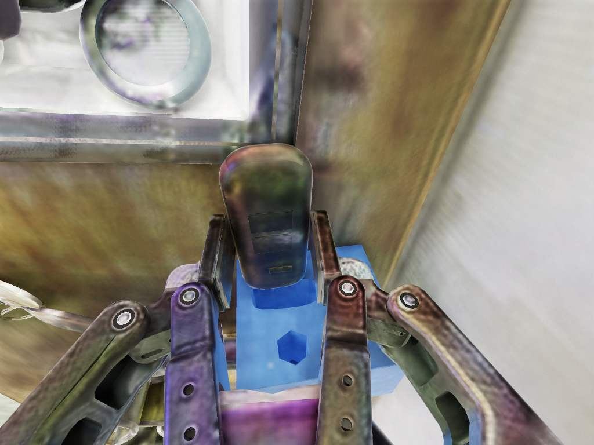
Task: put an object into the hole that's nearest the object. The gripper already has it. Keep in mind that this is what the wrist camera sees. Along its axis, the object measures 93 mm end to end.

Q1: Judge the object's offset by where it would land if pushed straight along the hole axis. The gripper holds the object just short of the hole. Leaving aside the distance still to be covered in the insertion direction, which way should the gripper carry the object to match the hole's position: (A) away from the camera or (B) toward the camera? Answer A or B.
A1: B
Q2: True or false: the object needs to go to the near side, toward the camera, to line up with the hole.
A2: True
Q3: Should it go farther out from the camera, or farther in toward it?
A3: Farther in toward the camera, 7.1 mm.
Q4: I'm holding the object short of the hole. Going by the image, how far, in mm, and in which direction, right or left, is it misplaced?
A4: 5.4 mm, left
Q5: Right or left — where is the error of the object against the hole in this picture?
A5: Left
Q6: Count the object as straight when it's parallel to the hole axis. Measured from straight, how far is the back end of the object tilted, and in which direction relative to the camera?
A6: 6.1°, toward the camera
